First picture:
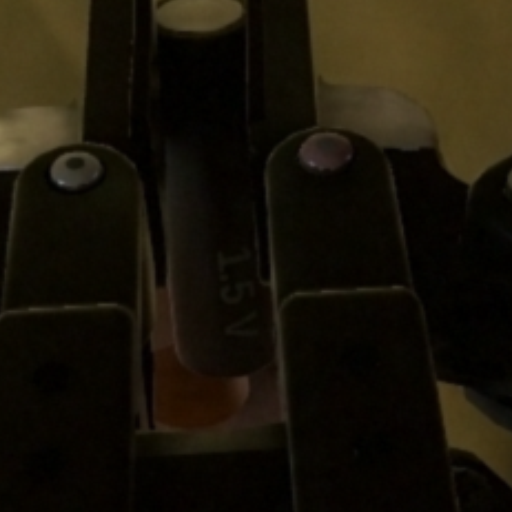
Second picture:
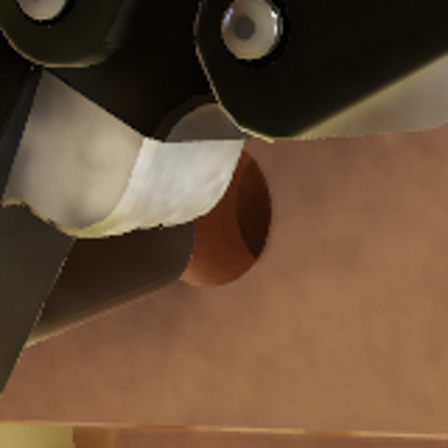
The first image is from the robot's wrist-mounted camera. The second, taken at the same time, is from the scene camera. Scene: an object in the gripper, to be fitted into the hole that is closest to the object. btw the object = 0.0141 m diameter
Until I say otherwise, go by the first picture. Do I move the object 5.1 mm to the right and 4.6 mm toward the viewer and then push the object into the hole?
Not yet. That move goes the wrong way. Swing the object's tail end 5.9° to the right and 8.6° toward the viewer, pivoting on its leading end. Shift the object 5.1 mm to the left and 4.6 mm toward the viewer. Then guide it straight in.
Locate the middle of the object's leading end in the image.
[230, 355]
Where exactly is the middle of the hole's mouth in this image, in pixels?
[190, 384]
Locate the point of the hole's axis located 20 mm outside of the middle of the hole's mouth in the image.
[192, 272]
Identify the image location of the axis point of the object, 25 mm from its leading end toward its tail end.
[215, 196]
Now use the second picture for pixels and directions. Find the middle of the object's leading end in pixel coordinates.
[146, 221]
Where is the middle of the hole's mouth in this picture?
[206, 211]
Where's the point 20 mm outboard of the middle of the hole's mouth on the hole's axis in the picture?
[89, 216]
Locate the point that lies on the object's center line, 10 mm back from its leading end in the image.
[89, 242]
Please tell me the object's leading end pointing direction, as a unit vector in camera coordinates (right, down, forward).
[0.59, -0.23, 0.77]
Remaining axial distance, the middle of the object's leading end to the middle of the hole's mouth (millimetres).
0.8 mm
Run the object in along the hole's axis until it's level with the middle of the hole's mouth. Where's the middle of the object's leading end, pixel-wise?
[151, 221]
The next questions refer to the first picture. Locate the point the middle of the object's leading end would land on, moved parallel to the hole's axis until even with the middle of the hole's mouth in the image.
[229, 360]
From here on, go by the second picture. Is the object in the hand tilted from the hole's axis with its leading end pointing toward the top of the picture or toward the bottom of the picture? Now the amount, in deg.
10.4° up
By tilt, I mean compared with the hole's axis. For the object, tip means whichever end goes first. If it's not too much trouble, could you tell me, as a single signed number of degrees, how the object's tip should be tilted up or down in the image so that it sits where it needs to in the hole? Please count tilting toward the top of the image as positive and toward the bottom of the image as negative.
-10.4°
